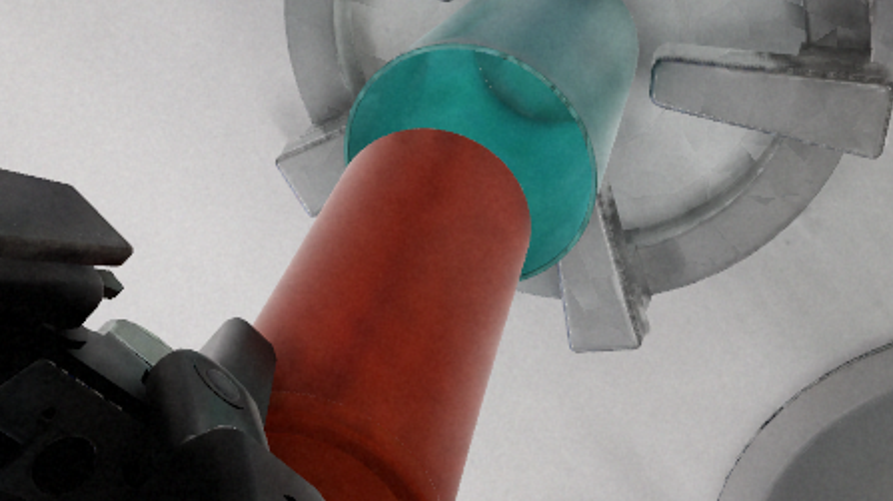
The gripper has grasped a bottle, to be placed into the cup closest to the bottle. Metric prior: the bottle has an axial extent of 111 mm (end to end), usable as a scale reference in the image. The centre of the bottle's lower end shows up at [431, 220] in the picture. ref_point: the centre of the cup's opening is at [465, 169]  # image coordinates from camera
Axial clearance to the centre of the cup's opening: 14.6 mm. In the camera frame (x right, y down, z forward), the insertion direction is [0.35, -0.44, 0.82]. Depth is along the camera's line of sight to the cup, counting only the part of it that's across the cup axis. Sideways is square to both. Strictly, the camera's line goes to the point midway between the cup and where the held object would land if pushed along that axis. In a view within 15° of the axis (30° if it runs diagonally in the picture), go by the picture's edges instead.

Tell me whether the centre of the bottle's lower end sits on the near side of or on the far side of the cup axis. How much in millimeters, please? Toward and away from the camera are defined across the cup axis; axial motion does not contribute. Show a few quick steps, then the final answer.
Leading end at [431, 220], cup at [465, 169]
Gap along the axis ≈ 14.6 mm
Pushed straight in, it lands at [456, 184]
Its miss has a component of 18.1 px to the far side
Scale that way ≈ 4.79 px/mm
Offset = 18.1 / 4.79 = 3.8 mm
So: 3.8 mm to the far side
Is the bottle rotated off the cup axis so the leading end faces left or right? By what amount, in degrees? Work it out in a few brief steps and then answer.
Leading end at [431, 220]
50 mm back along its center line: [365, 375]
If it were straight, that would be at [324, 372]
The difference has a component of 34.7 px right
At about 7.0 px/mm, that's 34.7 / 7.0 = 5.0 mm
Its back end leans asin(5.0 / 50) = 6° that way, so its leading end points left
So: 6° left
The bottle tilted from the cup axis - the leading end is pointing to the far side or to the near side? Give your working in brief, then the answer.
If it were straight, the bottle would be seen about 32° from end-on
It's seen about 29° from end-on
Its back end leans 32 - 29 = 3° to the near side, so its leading end points to the far side
So: far side
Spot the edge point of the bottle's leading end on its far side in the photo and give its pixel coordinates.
[383, 290]
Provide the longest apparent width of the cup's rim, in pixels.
253
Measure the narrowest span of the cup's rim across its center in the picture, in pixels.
218
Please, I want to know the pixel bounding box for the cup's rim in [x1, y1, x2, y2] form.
[348, 50, 590, 280]
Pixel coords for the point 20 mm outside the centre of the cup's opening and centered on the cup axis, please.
[431, 218]
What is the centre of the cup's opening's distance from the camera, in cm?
25.4 cm
